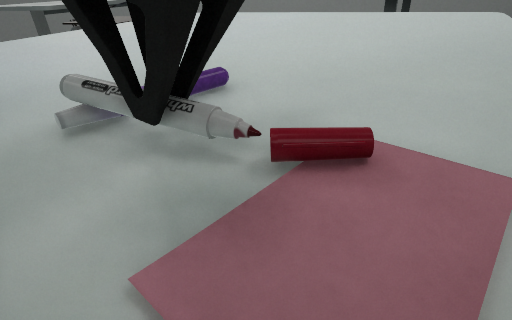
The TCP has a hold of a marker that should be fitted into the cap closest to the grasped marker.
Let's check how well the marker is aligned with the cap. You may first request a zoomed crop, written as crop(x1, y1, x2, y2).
crop(200, 70, 300, 170)
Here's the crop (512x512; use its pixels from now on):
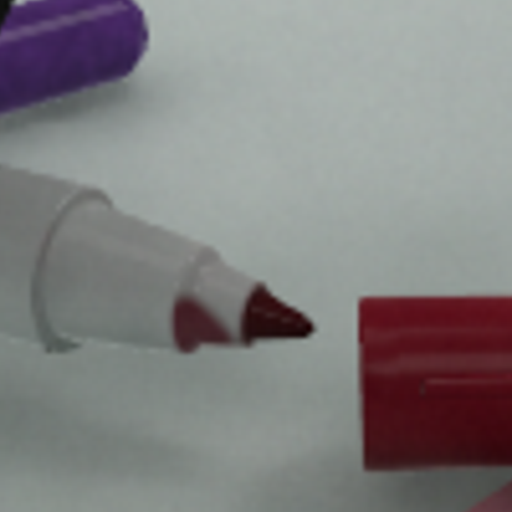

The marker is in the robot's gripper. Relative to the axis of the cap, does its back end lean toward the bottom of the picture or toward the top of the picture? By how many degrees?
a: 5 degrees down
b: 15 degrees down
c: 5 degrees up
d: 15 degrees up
d

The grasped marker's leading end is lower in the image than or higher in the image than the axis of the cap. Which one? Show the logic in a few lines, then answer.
Leading end at (316, 330), cap at (361, 385)
Gap along the axis ≈ 3.9 mm
Pushed straight in, it lands at (360, 329)
Its miss has a component of 55.6 px toward the top of the picture
Scale that way ≈ 11.23 px/mm
Offset = 55.6 / 11.23 = 5.0 mm
=> higher

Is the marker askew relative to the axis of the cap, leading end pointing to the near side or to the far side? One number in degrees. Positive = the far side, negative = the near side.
-19

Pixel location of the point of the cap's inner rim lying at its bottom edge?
(362, 463)

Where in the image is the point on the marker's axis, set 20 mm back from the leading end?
(125, 281)

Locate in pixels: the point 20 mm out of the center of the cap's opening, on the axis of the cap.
(136, 391)

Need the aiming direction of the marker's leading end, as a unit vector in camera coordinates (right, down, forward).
[0.90, 0.26, -0.35]

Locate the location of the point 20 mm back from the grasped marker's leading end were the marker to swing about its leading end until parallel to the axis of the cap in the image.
(96, 336)
